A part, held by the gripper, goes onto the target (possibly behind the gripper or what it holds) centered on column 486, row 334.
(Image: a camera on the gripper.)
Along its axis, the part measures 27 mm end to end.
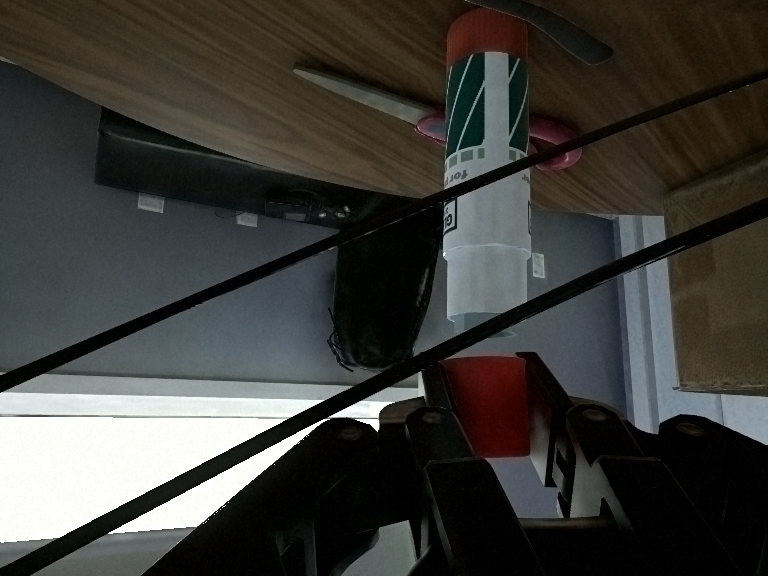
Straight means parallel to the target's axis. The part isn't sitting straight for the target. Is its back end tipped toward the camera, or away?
Toward
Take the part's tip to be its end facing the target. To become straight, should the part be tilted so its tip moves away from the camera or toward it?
It should be tilted so its tip moves toward the camera.
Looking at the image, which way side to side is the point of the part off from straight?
Left
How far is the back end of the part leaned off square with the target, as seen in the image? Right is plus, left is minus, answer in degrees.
4°
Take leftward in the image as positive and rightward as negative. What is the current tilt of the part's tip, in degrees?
4°
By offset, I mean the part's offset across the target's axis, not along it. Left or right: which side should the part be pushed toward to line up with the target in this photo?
right
